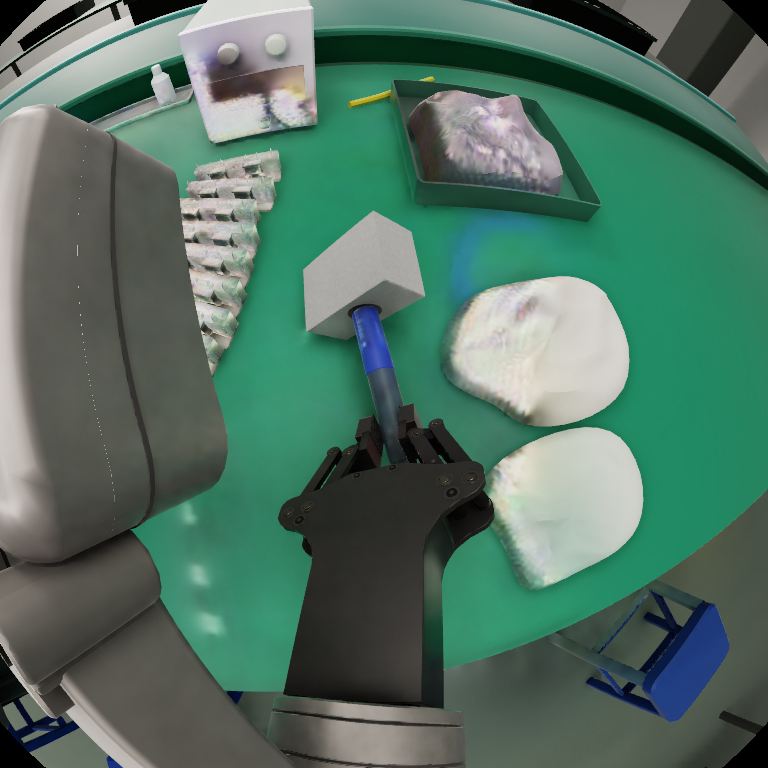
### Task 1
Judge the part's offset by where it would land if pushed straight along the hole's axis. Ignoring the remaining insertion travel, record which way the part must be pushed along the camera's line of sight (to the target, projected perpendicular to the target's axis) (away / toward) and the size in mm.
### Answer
Away, 3.1 mm
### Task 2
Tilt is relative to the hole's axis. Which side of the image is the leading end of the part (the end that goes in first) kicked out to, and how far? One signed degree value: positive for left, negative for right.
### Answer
7°
